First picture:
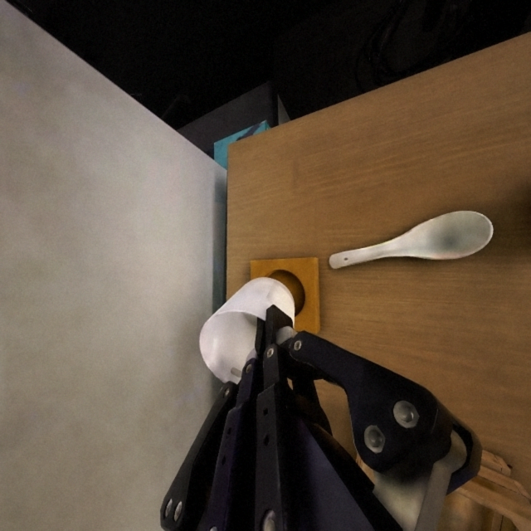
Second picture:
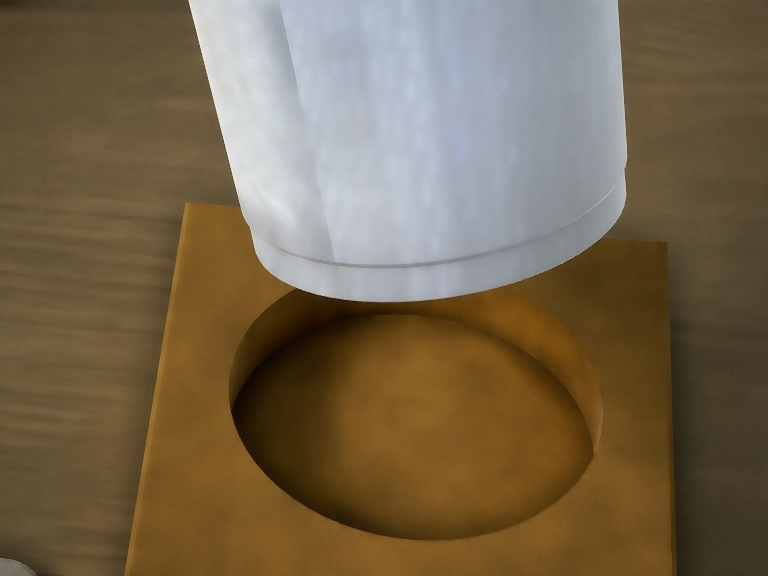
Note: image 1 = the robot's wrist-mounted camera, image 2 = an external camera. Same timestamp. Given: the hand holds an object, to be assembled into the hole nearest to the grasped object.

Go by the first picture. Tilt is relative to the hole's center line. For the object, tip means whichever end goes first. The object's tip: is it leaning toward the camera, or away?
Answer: away
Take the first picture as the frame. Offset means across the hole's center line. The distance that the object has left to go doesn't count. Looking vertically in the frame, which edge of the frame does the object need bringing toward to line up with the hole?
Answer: The top edge
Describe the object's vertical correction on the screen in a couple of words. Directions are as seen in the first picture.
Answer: Move it up
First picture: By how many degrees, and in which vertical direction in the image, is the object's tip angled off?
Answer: 21° up
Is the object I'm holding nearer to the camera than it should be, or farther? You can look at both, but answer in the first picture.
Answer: It's farther than it should be.
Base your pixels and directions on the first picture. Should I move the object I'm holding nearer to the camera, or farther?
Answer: I should move it nearer.
